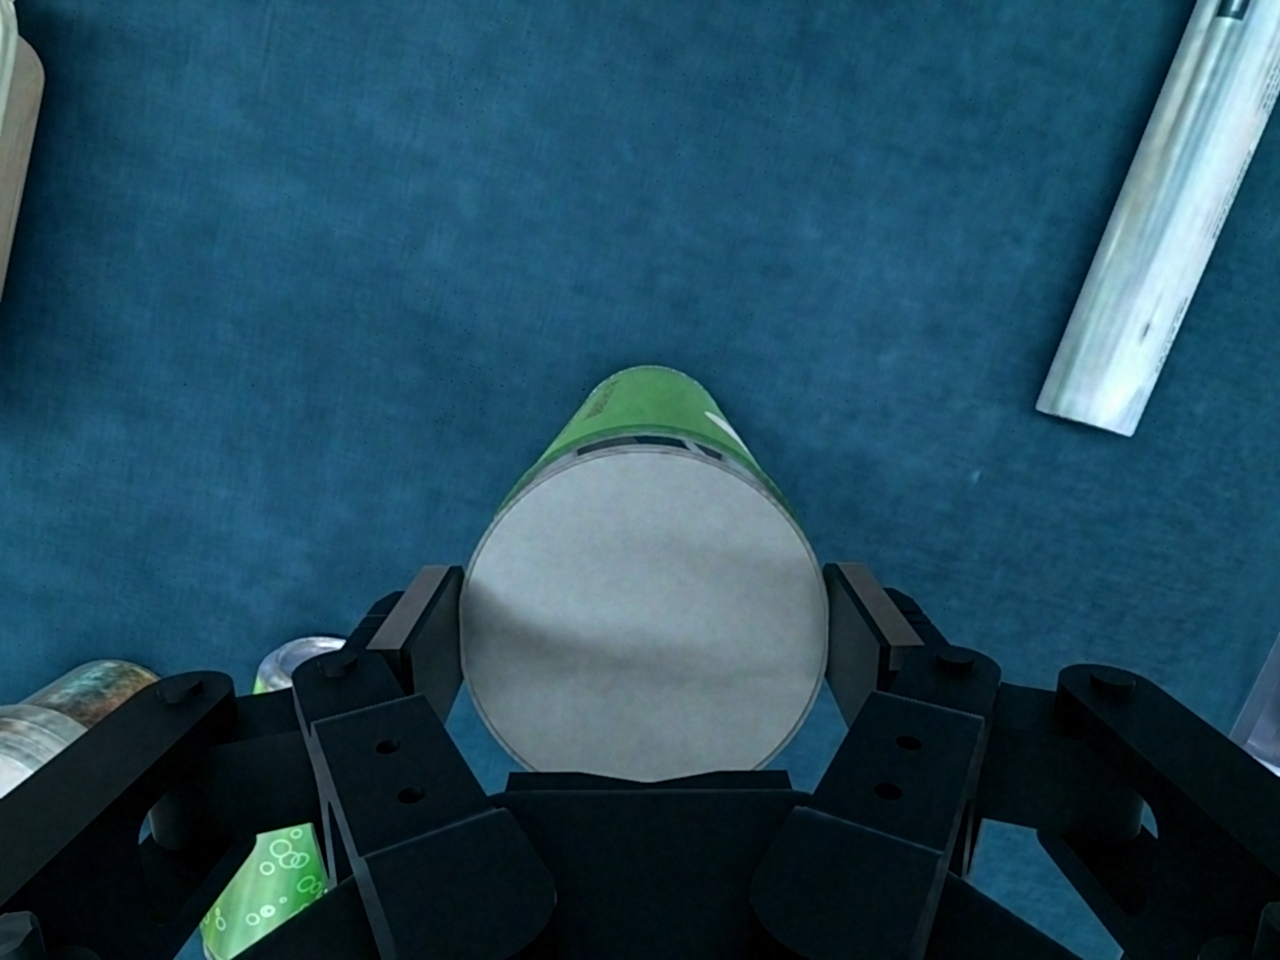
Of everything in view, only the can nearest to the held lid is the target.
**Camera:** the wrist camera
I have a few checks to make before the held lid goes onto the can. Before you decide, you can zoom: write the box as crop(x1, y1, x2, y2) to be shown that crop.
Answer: crop(300, 190, 980, 870)
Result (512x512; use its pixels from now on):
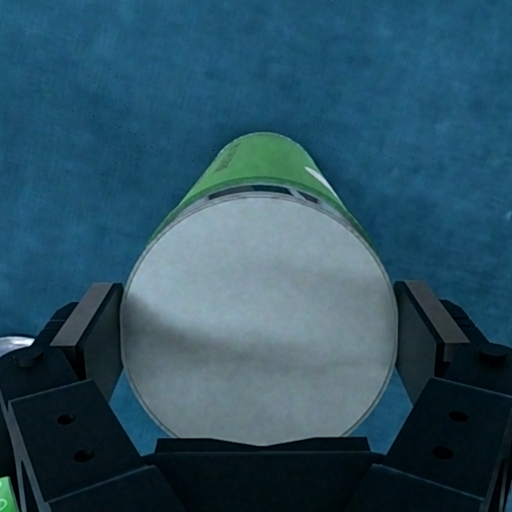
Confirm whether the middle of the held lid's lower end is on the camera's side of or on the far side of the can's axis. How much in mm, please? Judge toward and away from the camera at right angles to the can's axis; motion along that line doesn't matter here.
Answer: far side, 4 mm
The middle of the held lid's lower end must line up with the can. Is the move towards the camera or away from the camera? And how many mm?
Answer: towards, 4 mm
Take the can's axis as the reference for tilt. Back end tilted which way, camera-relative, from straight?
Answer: Toward the camera.
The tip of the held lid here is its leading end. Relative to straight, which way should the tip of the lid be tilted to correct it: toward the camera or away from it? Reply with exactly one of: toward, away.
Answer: toward
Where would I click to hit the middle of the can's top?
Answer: (259, 305)
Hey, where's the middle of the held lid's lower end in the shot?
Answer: (258, 325)
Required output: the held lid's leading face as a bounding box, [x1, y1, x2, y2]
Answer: [124, 192, 392, 452]
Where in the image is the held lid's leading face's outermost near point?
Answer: (263, 191)
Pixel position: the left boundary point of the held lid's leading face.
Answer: (123, 321)
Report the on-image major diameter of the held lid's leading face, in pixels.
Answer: 270 px
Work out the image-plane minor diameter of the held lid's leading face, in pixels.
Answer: 260 px
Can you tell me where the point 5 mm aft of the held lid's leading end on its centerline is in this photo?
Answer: (258, 332)
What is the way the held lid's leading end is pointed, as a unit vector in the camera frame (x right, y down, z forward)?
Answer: [0.00, -0.12, 0.99]
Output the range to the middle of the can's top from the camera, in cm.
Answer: 16.1 cm
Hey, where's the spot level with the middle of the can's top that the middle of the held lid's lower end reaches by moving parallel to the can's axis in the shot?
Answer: (258, 318)
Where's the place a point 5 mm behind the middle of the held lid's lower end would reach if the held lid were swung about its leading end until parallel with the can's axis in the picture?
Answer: (258, 333)
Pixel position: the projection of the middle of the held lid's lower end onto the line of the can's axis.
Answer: (259, 312)
